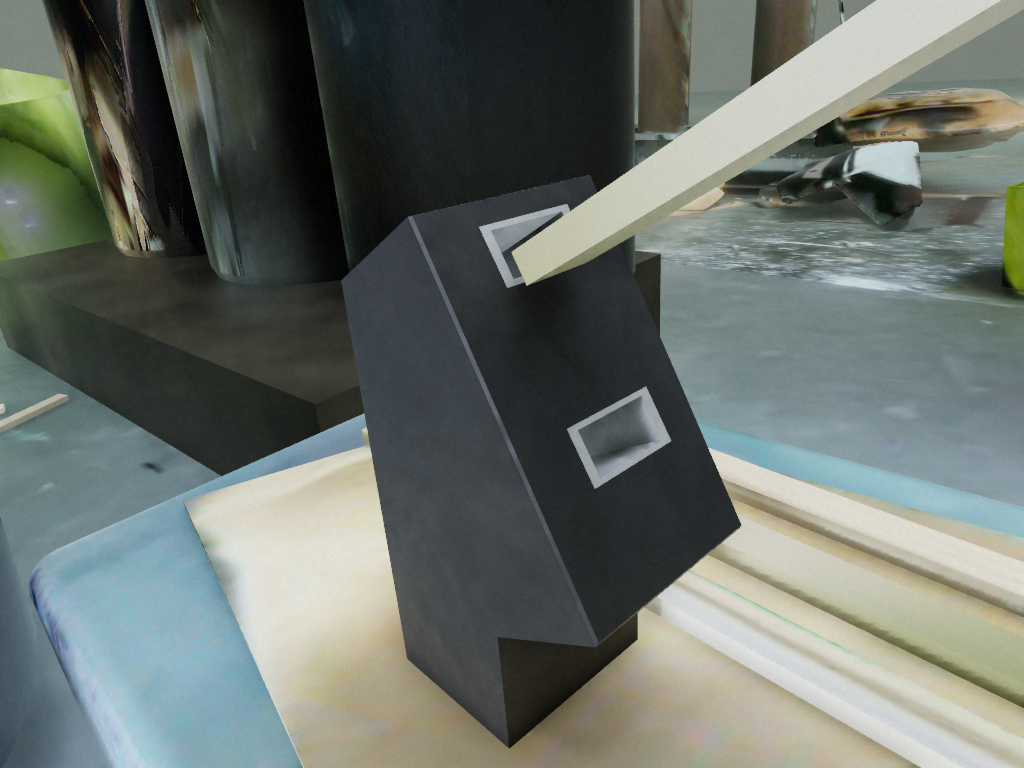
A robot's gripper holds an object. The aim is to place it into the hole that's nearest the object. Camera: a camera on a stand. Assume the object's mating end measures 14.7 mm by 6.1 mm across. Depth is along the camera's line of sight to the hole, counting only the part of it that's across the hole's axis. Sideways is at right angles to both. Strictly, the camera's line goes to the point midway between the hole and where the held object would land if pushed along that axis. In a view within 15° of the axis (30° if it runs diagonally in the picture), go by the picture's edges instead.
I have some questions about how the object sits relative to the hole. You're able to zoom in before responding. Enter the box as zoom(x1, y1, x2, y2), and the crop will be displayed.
zoom(400, 60, 870, 530)
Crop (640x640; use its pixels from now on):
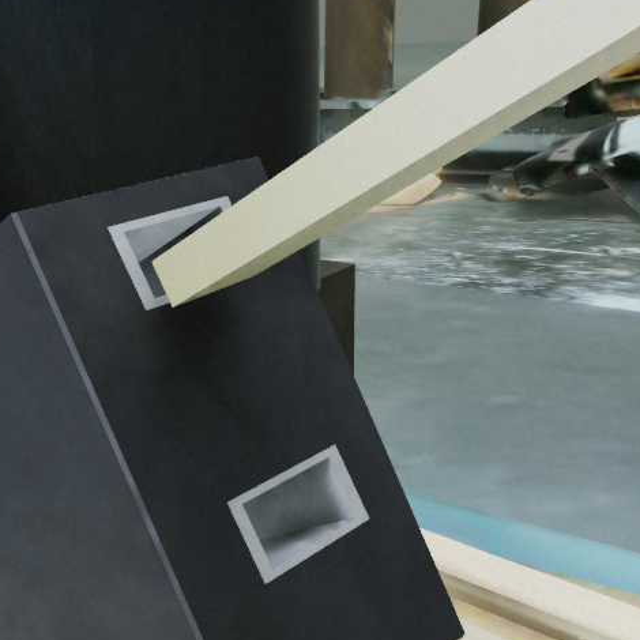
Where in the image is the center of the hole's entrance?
(188, 250)
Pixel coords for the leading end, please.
(202, 270)
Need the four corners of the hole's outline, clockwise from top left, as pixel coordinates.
(123, 231), (221, 205), (248, 267), (152, 298)
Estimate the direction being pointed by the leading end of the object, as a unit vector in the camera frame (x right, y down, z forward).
[-0.55, 0.23, 0.80]
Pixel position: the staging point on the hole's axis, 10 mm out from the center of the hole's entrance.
(236, 218)
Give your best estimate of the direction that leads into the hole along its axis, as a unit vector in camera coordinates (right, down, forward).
[-0.55, 0.23, 0.80]
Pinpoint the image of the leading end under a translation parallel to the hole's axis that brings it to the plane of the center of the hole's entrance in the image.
(184, 281)
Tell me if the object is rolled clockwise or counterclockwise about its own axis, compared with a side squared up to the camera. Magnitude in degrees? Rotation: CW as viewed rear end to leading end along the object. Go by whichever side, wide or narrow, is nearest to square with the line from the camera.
clockwise, 9 degrees
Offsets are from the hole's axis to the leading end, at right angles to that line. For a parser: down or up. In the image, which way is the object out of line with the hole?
down
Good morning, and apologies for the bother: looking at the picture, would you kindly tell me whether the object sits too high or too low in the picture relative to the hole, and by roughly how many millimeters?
Too low, by 3.1 mm
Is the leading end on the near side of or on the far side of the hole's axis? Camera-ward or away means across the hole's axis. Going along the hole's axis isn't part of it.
near side
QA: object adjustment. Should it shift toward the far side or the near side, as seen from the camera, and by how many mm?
Far side, 3.5 mm
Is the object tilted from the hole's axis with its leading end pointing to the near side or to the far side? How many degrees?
0 degrees
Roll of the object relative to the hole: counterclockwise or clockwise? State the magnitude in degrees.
counterclockwise, 1 degree
